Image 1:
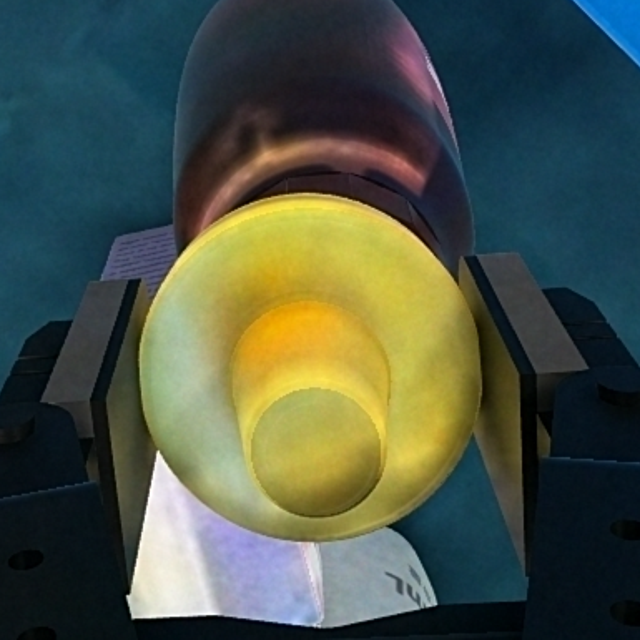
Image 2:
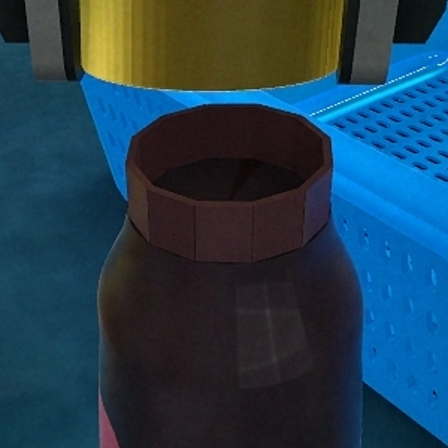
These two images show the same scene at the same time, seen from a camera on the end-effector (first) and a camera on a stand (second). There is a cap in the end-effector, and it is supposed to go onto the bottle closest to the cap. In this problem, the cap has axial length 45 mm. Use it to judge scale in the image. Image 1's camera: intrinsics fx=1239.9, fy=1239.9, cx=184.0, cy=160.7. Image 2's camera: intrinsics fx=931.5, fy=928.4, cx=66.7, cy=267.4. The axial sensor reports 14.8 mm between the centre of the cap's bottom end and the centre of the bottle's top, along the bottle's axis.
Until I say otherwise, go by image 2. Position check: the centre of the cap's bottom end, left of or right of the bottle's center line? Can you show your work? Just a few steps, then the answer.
Leading end at (207, 63), bottle at (228, 150)
Gap along the axis ≈ 14.8 mm
Pushed straight on, it lands at (208, 144)
Its miss has a component of 20.2 px left
Scale that way ≈ 6.07 px/mm
Offset = 20.2 / 6.07 = 3.3 mm
So: left

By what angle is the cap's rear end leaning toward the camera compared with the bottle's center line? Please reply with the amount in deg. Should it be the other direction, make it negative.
-14

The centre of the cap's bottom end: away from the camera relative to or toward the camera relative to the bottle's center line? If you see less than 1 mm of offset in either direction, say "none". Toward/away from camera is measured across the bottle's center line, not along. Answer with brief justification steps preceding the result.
Image 2: leading end at (207, 63), bottle at (228, 150)
Image 1: leading end at (306, 349), bottle at (330, 313)
Let g be the gap along the axis, d the offset away from image 2's camera, and s the offset to the right in image 2
s ≈ -3.3 mm
In image 2 it looks 13.8 mm out along the axis: 0.86 g + 0.51 d + 0.01 s = 13.8
In image 1 it looks 4.4 mm out along the axis: 0.42 g - 0.91 d - 0.04 s = 4.4
Solving: g = 14.8 mm, d = 2.1 mm
So: away
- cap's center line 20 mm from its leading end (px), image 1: (309, 387)
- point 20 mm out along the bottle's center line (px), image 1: (336, 380)
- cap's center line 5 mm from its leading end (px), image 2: (208, 31)
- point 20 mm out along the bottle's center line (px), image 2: (229, 37)
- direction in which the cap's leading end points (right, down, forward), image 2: [0.03, 0.92, 0.40]
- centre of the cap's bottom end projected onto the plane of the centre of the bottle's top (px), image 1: (304, 302)
